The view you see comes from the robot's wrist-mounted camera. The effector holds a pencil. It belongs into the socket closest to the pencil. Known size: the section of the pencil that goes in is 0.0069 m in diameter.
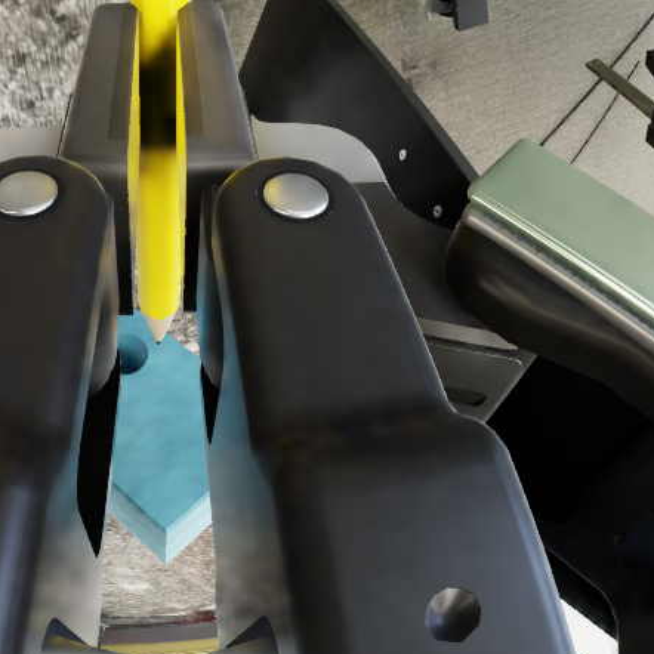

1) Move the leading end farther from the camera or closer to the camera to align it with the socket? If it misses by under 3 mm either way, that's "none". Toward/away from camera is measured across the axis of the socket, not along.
none
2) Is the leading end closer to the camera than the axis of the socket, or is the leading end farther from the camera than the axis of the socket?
Farther
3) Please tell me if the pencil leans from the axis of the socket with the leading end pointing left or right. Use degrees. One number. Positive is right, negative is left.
-1
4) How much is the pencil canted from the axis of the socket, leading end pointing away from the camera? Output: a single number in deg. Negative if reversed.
1
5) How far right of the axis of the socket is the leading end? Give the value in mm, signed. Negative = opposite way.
7.8
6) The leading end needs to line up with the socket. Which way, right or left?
Left
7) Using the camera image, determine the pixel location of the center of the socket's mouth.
(122, 353)
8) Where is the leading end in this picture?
(158, 344)
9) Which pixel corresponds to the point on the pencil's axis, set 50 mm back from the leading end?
(159, 155)
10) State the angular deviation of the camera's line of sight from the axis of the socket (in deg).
36 degrees
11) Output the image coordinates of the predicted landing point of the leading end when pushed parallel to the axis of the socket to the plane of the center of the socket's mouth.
(158, 345)
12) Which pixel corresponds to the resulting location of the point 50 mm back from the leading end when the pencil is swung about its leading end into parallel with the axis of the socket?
(156, 151)
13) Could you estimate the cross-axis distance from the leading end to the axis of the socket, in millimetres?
8.0 mm
